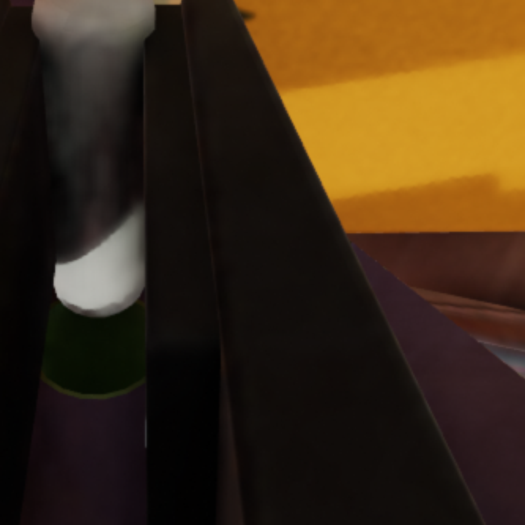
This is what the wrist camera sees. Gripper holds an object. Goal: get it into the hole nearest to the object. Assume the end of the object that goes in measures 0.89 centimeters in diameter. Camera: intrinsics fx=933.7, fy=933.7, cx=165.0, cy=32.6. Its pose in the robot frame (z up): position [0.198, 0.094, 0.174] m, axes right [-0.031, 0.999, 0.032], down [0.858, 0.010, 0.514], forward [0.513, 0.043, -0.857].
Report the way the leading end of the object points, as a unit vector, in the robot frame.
[1.00, 0.01, -0.02]
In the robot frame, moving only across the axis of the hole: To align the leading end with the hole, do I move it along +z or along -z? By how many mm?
3 mm +z
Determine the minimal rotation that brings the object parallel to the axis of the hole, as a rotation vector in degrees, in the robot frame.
[0, -1, 0]
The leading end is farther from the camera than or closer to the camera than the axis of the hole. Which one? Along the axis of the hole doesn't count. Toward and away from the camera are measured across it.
farther
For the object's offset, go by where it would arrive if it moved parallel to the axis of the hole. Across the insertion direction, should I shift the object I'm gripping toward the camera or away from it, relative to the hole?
I should shift it toward the camera.
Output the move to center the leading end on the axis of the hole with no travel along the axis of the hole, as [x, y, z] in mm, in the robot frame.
[0.0, -0.2, 3.4]
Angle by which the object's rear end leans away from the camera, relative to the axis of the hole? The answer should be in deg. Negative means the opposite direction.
-1
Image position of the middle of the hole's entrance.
[97, 340]
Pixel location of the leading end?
[99, 291]
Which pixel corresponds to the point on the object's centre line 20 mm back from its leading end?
[96, 116]
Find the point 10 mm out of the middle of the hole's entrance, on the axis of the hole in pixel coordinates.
[96, 258]
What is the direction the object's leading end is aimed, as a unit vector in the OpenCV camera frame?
[-0.03, 0.85, 0.53]
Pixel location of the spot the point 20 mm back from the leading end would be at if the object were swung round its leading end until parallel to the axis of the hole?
[98, 112]
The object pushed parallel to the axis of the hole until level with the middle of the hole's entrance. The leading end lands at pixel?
[99, 311]
